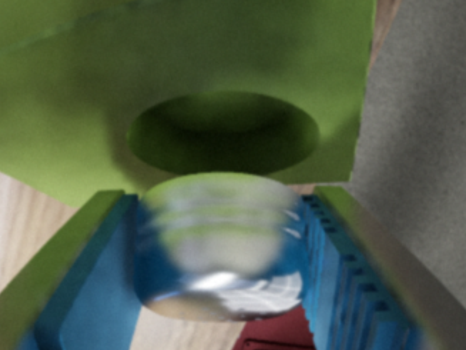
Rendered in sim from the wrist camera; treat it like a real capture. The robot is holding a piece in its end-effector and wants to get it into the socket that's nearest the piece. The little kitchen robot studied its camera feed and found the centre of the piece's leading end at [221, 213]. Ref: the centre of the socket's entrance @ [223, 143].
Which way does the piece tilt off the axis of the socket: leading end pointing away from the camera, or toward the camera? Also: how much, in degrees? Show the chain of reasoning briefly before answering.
If it were straight, the piece would be seen about 73° from end-on
It's seen about 66° from end-on
Its back end leans 73 - 66 = 7° toward the camera, so its leading end points away from the camera
Final answer: Away, 7°
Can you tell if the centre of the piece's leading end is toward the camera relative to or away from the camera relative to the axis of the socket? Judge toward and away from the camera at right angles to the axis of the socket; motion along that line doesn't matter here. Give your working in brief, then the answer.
Leading end at [221, 213], socket at [223, 143]
Gap along the axis ≈ 12.7 mm
Pushed straight in, it lands at [220, 155]
Its miss has a component of 11.8 px away from the camera
Scale that way ≈ 2.09 px/mm
Offset = 11.8 / 2.09 = 5.6 mm
Final answer: Away
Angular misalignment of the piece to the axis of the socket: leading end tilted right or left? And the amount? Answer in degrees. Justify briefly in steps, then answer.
Leading end at [221, 213]
20 mm back along its center line: [221, 311]
If it were straight, that would be at [222, 313]
The difference has a component of 0.8 px left
At about 5.24 px/mm, that's 0.8 / 5.24 = 0.2 mm
Its back end leans asin(0.2 / 20) = 1° that way, so its leading end points right
Final answer: Right, 1°
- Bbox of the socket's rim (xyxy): [126, 90, 320, 178]
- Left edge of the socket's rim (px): [128, 147]
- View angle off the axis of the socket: 64°
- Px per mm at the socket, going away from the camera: 2.2
